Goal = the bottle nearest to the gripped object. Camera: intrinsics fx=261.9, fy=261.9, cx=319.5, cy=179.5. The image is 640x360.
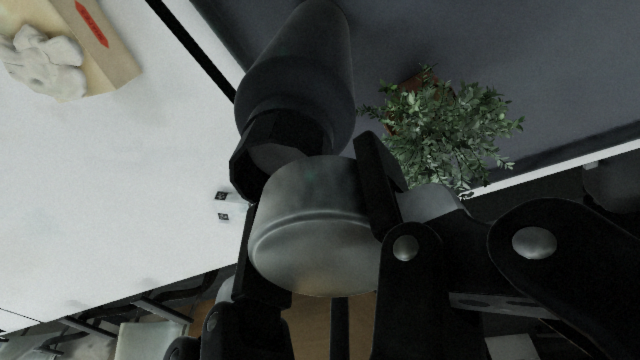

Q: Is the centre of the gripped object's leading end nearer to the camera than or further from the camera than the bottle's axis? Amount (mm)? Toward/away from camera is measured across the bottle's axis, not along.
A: nearer, 7 mm
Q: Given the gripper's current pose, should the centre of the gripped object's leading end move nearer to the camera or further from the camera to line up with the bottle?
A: further
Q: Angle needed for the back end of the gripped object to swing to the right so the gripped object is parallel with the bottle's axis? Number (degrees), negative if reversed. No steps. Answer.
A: -1
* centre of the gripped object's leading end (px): (327, 207)
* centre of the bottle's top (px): (278, 181)
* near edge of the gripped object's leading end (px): (342, 155)
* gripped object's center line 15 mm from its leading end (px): (326, 240)
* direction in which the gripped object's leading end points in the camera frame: [0.05, -0.68, 0.73]
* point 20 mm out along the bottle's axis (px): (268, 216)
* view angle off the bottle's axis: 44 degrees
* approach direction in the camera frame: [0.07, -0.67, 0.74]
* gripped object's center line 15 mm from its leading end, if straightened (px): (325, 240)
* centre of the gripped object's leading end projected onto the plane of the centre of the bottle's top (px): (329, 178)
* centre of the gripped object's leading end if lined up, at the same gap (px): (270, 209)
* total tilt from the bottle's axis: 1 degree
